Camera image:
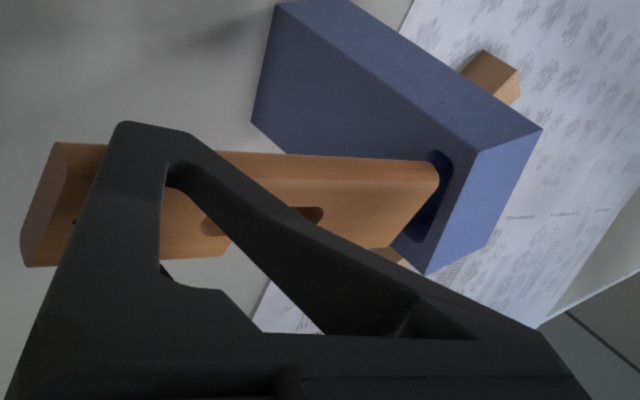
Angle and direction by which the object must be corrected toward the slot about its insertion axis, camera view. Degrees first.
11.3° counterclockwise
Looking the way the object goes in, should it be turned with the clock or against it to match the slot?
Against it
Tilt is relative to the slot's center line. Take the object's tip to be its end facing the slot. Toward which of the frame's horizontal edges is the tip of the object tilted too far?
Toward the bottom edge
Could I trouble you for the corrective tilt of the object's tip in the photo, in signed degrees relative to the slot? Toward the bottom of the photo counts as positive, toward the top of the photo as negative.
-14.4°
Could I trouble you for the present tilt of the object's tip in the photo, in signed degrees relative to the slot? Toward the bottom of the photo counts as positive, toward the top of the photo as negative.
+14.4°
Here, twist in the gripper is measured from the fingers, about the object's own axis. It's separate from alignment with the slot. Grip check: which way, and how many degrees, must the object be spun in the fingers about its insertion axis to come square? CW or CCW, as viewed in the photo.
CCW 7.9°
